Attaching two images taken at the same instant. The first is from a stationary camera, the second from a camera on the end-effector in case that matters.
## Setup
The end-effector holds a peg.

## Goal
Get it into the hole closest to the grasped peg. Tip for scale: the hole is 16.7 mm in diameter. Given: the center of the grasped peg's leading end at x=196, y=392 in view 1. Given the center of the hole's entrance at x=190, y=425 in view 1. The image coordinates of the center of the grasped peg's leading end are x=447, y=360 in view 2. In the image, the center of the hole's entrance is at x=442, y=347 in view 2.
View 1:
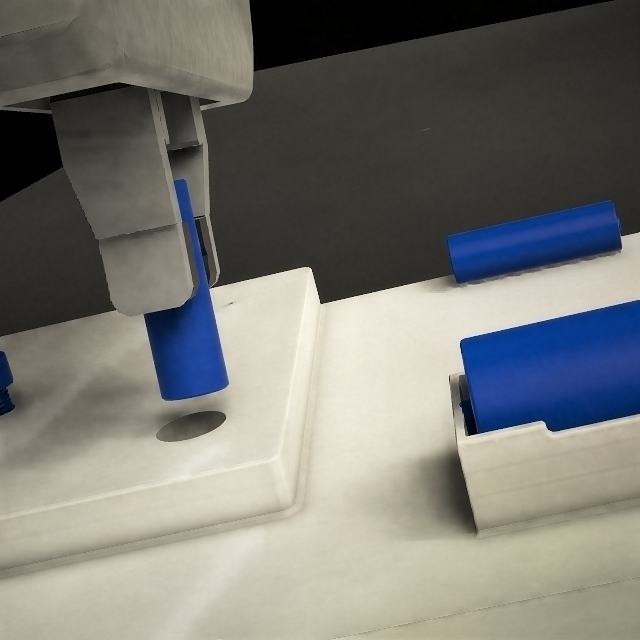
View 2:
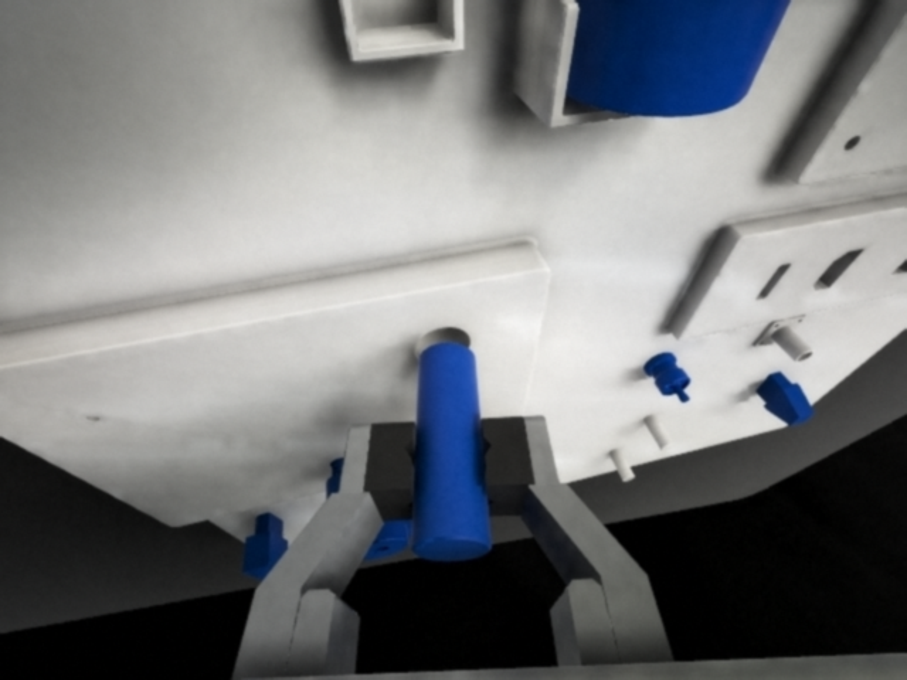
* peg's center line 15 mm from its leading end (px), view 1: x=182, y=329
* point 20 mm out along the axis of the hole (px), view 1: x=167, y=346
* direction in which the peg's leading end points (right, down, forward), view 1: [0.20, 0.98, 0.09]
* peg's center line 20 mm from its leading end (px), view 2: x=448, y=422
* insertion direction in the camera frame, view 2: [-0.23, -0.73, 0.64]
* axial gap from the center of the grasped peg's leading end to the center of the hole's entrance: 7.6 mm
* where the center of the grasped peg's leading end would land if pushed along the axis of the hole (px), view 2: x=441, y=340
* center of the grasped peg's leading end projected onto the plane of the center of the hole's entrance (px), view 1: x=204, y=422

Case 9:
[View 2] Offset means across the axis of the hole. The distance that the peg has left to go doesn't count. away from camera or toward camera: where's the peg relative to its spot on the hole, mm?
toward camera, 3.3 mm

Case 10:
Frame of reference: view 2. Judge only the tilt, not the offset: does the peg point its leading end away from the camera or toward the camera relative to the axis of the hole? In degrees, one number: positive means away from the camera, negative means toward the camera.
3

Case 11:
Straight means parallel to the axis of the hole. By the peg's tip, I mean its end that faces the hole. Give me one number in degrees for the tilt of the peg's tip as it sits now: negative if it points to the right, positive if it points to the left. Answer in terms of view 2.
-11°

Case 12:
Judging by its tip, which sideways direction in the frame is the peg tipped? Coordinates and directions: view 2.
Right
